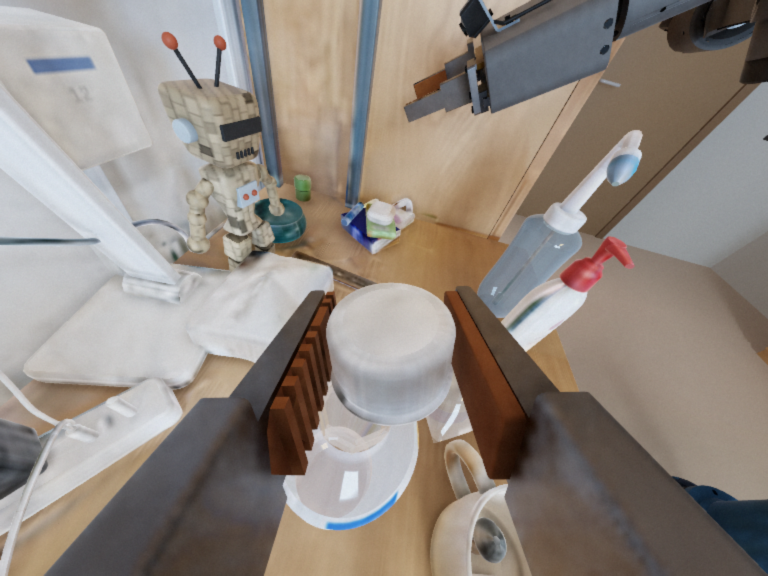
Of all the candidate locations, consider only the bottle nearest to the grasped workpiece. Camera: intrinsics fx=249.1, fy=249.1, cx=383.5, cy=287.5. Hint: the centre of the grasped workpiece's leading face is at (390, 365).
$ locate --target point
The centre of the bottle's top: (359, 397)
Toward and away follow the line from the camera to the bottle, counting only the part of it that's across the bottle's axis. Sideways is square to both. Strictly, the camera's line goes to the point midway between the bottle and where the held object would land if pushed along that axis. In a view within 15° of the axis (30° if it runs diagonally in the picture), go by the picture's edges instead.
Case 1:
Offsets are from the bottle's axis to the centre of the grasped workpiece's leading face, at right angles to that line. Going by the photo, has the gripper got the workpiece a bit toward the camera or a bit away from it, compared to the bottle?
A bit away from the camera, 4.4 mm.
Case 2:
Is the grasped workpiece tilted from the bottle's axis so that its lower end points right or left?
Right
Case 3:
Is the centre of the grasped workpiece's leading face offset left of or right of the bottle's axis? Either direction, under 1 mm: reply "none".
Right
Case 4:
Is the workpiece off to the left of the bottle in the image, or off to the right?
It's off to the right.
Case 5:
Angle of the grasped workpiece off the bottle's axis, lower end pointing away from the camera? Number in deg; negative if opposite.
-5
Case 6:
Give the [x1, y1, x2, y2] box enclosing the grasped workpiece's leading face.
[331, 322, 451, 427]
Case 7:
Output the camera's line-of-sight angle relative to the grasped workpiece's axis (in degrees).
35
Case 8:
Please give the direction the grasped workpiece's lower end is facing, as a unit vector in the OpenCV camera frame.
[0.02, 0.80, 0.61]
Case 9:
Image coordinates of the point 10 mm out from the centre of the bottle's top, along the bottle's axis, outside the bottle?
(363, 385)
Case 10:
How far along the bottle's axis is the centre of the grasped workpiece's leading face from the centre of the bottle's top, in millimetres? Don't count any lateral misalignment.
18.0 mm
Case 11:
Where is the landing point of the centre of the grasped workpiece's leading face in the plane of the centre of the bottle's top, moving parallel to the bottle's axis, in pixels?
(378, 390)
